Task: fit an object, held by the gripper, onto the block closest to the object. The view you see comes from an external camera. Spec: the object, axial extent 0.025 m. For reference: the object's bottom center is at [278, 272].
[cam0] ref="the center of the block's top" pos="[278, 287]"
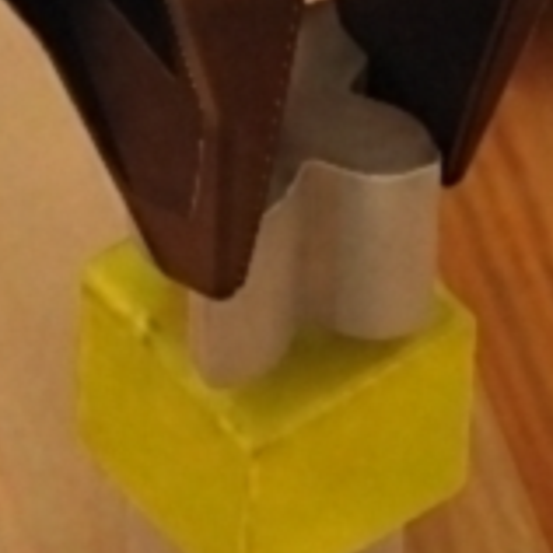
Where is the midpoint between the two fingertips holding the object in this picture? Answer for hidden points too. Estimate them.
[325, 225]
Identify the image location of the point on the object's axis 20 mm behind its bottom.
[281, 141]
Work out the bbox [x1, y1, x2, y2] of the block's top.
[77, 133, 480, 447]
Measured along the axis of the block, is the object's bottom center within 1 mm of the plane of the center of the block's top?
no
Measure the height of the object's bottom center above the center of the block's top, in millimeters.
3.1 mm
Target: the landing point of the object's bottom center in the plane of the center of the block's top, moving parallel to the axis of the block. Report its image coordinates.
[277, 292]
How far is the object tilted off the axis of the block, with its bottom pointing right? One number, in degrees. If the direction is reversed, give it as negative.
0
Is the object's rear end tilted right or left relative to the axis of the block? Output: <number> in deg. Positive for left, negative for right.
0
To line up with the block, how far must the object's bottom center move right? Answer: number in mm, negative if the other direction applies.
0.0
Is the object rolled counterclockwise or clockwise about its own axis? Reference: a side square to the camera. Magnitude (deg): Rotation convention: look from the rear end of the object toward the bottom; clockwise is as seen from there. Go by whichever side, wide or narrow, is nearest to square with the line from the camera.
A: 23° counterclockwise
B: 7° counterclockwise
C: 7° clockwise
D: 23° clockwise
A
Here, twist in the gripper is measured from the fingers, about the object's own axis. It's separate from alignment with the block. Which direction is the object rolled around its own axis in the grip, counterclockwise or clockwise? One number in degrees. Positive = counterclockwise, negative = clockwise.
-12
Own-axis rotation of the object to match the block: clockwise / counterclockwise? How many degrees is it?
counterclockwise, 16°
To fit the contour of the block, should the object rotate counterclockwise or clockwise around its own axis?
counterclockwise
